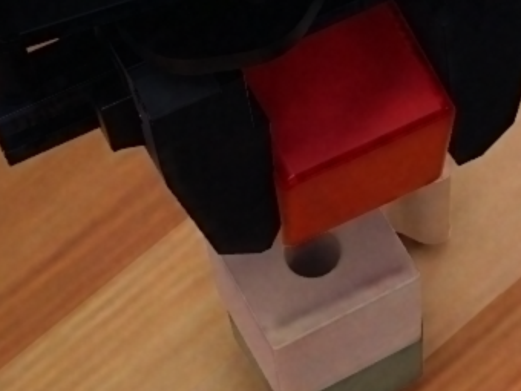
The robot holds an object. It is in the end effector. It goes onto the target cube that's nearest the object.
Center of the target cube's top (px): (310, 247)
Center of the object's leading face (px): (323, 138)
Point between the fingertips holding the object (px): (340, 158)
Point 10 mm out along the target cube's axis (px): (306, 221)
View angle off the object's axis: 23°
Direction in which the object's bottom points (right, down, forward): [-0.08, 0.30, 0.95]
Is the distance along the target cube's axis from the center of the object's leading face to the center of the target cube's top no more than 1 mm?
No
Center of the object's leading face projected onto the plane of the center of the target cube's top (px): (333, 232)
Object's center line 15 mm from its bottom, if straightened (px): (318, 90)
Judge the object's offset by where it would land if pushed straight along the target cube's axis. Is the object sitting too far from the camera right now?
Yes
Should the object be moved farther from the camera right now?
No
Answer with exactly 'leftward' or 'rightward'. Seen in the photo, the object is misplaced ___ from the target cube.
rightward
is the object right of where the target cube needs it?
yes
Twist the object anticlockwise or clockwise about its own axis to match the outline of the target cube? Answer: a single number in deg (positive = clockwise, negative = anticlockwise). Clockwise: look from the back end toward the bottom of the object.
-1
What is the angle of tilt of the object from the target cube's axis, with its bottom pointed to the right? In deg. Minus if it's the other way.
-4
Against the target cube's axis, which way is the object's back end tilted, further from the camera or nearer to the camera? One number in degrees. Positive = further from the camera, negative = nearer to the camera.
-8
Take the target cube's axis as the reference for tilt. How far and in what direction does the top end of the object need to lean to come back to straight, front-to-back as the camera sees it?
8° away from the camera
